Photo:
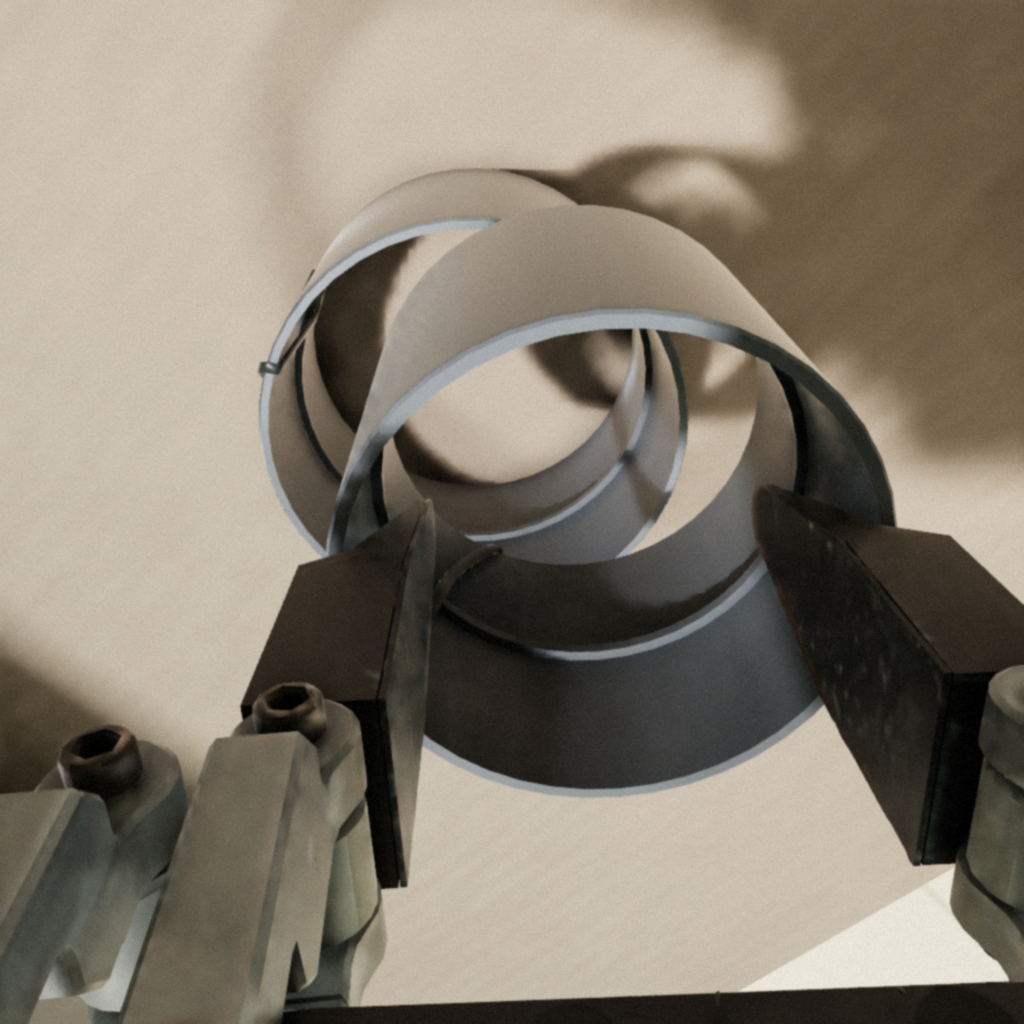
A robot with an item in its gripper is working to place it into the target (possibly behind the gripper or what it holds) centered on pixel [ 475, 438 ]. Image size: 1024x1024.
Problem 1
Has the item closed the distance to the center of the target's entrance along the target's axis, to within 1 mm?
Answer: No

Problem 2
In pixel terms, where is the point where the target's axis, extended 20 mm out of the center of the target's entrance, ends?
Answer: [476, 479]

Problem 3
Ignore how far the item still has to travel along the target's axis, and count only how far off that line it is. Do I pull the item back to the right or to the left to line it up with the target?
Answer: left

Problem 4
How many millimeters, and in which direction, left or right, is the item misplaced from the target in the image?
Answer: 19.0 mm, right

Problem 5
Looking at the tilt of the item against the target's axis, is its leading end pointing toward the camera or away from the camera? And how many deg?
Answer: 0.2° toward

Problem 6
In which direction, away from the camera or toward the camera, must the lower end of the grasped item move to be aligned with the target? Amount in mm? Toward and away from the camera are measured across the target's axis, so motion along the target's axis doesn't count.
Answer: 14.0 mm away

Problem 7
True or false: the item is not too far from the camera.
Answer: True

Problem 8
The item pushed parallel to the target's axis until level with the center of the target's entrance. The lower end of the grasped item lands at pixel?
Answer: [559, 363]

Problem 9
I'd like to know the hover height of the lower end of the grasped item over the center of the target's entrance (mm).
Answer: 24.1

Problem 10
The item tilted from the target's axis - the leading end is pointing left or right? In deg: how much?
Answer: 1.2° right

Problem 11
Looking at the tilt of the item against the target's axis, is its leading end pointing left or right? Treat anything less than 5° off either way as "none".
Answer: none

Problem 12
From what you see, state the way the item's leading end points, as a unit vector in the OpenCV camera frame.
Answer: [-0.02, -0.47, 0.88]

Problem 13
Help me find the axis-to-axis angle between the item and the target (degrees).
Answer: 1.2
